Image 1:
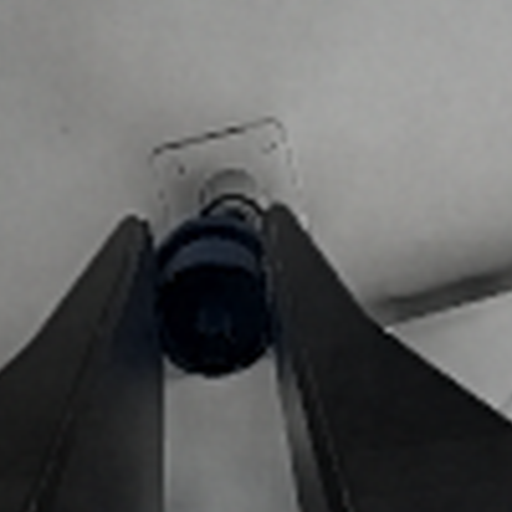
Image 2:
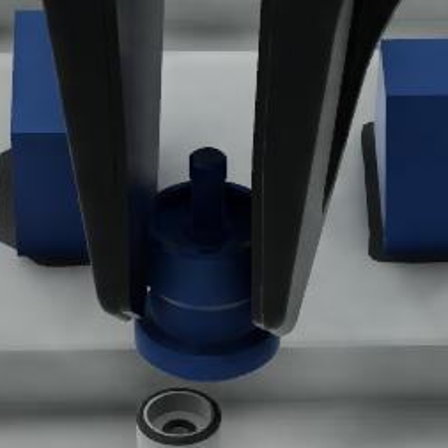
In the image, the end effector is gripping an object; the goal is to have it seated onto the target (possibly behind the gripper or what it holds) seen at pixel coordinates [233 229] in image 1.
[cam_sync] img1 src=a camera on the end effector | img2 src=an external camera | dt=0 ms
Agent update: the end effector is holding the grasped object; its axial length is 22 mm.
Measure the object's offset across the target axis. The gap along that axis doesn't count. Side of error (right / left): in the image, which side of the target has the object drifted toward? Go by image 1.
Left
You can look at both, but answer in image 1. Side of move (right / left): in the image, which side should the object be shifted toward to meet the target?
Right
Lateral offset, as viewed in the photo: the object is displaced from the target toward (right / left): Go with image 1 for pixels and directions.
Left
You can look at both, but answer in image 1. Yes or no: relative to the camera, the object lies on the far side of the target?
Yes
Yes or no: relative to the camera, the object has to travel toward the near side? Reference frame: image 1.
Yes
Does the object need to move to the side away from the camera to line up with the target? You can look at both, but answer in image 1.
No
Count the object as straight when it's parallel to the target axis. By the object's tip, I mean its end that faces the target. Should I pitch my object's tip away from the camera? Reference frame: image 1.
Yes.
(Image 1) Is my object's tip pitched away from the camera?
No.
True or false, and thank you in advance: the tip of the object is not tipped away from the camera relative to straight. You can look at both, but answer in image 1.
True
